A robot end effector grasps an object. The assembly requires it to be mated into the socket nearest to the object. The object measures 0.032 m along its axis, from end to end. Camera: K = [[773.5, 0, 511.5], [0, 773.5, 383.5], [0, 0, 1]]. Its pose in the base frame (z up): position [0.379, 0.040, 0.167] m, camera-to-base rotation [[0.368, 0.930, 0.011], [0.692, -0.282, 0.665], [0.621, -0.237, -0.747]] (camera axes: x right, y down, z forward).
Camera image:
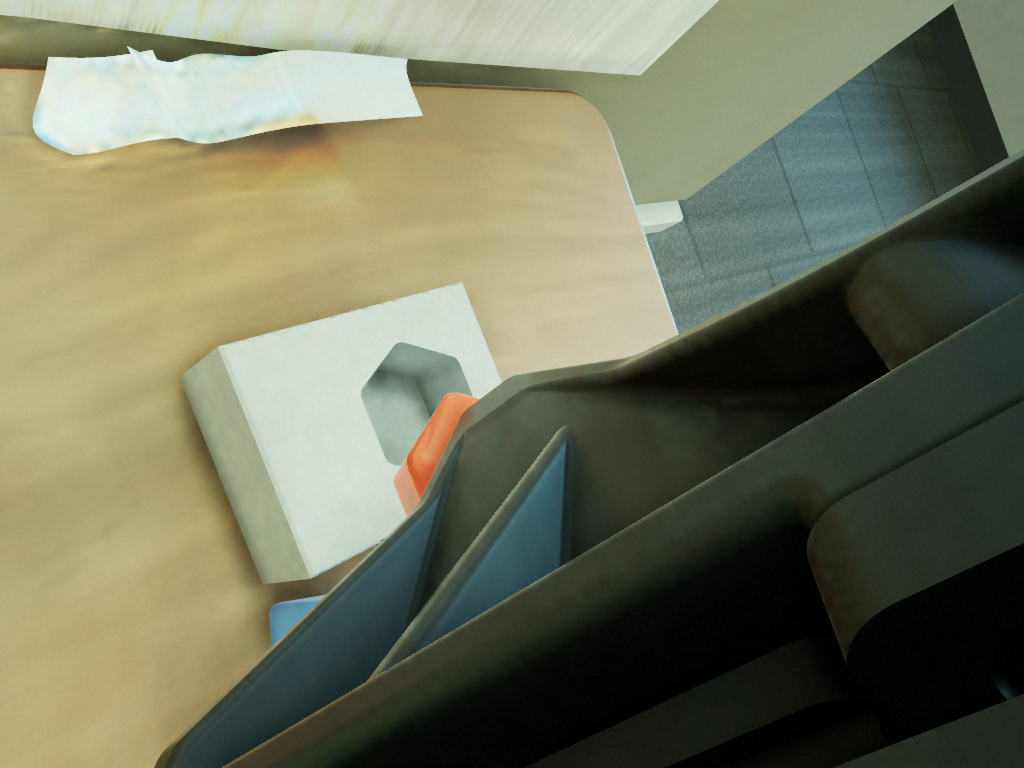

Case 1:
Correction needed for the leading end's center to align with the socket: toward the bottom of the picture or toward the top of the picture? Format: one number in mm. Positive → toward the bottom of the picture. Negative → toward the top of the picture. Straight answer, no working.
-15.3
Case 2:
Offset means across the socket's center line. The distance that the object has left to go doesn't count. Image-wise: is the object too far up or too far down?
Too far down
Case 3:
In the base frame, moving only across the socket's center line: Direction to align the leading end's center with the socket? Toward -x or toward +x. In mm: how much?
-x, 13.6 mm
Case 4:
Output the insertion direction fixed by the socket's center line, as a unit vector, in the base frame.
[0.00, 0.00, -1.00]
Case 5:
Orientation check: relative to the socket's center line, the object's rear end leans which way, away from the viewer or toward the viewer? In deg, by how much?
away, 4°
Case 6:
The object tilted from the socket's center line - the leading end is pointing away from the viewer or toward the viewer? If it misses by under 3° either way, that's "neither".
toward
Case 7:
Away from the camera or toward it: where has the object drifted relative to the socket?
Toward it
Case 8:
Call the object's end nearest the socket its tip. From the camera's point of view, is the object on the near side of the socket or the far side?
The near side.
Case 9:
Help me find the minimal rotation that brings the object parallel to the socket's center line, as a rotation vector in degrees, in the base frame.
[4, -1, 0]
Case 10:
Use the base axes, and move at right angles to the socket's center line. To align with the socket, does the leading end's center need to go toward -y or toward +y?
+y
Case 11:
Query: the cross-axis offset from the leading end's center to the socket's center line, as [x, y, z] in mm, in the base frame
[-13.6, 23.1, 0.0]
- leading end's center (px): (428,487)
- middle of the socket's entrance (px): (424,407)
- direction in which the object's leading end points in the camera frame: [-0.67, 0.24, 0.70]
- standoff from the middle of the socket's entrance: 24.9 mm
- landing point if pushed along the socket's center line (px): (361,504)
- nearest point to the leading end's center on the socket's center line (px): (491,381)
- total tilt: 4°
